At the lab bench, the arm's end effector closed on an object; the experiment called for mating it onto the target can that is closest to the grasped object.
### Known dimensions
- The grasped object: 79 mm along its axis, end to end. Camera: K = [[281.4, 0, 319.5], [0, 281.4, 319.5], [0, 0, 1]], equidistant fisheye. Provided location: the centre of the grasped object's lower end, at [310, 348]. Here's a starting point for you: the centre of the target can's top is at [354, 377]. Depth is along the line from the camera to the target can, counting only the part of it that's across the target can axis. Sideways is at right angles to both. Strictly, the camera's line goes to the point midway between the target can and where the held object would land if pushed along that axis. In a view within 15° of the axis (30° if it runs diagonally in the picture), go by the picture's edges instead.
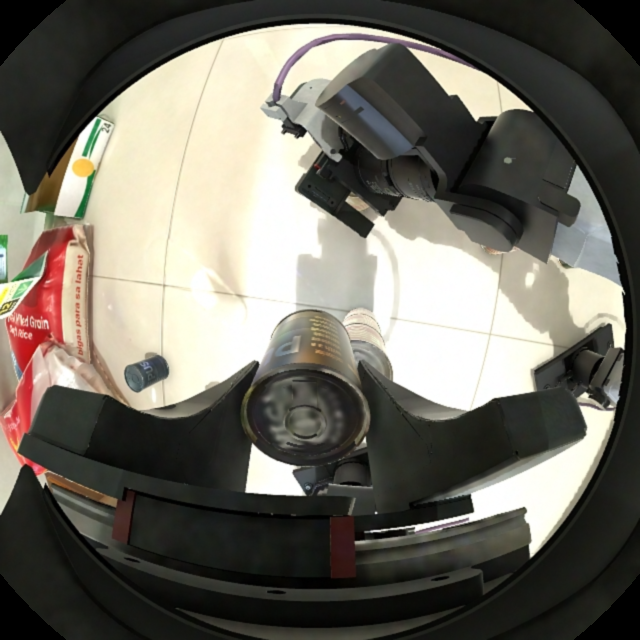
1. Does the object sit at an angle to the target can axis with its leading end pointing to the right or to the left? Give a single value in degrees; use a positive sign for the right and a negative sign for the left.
-12

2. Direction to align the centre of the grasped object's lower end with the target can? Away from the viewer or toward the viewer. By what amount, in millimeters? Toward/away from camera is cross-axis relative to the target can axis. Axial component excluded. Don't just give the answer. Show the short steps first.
Leading end at [310, 348], target can at [354, 377]
Gap along the axis ≈ 8.3 mm
Pushed straight on, it lands at [312, 345]
Its miss has a component of 14.6 px toward the viewer
Scale that way ≈ 1.39 px/mm
Offset = 14.6 / 1.39 = 10.5 mm
Final answer: Away, 10.5 mm

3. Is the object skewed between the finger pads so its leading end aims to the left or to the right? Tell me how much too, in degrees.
0°

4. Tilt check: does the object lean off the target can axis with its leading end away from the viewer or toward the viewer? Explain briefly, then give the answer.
Leading end at [310, 348]
50 mm back along its center line: [307, 388]
If it were straight, that would be at [290, 371]
The difference has a component of 9.9 px away from the viewer
At about 1.85 px/mm, that's 9.9 / 1.85 = 5.4 mm
Its back end leans asin(5.4 / 50) = 6° that way, so its leading end points toward the viewer
Final answer: Toward
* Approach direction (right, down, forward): [0.16, -0.13, 0.98]
